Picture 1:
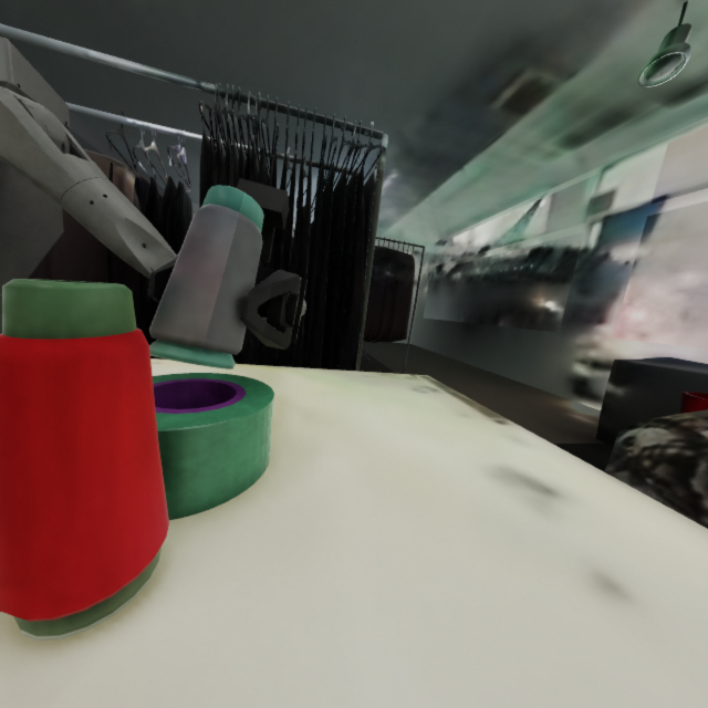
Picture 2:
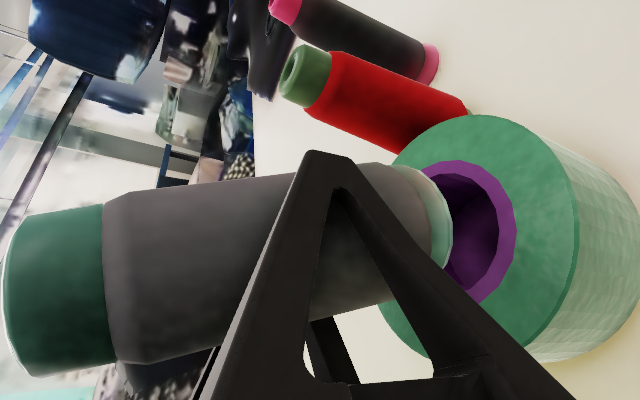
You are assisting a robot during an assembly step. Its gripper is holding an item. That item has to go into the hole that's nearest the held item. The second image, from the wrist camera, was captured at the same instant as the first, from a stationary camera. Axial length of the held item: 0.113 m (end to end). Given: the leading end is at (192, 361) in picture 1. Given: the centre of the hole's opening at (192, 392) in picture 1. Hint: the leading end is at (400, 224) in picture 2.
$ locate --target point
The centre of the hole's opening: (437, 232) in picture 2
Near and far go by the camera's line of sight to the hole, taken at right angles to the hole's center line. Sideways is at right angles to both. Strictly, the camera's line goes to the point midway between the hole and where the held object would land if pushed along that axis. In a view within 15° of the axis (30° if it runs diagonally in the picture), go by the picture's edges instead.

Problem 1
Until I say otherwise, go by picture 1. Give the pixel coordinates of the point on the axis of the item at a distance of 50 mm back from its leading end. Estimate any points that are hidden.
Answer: (212, 287)
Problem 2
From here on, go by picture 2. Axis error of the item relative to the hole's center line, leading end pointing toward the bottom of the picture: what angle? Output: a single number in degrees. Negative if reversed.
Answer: -15
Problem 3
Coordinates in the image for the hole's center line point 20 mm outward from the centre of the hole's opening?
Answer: (402, 224)
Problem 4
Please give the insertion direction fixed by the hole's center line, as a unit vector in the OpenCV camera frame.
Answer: [0.87, 0.19, 0.46]
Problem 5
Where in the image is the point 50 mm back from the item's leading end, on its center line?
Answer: (284, 242)
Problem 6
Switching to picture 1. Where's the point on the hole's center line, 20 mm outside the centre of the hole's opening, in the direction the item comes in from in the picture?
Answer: (192, 363)
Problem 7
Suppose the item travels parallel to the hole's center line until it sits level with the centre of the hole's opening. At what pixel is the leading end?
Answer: (192, 392)
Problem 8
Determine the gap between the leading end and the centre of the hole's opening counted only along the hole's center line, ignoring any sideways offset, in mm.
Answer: 20.9 mm
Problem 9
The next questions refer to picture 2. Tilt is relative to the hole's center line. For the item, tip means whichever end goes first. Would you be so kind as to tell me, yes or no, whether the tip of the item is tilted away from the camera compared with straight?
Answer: Yes
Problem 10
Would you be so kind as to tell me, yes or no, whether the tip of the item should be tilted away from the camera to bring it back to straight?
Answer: No
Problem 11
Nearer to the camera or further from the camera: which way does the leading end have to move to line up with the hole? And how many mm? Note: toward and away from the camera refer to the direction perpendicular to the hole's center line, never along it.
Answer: 0.0 mm
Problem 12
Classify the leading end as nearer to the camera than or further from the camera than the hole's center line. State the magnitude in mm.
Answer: 0.0 mm
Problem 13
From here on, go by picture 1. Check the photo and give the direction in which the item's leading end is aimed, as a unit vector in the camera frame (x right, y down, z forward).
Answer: [-0.20, 0.98, -0.09]
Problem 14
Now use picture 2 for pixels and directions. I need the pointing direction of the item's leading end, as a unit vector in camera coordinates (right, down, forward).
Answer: [0.87, -0.07, 0.49]
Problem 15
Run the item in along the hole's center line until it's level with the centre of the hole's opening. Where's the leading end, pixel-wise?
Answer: (437, 232)
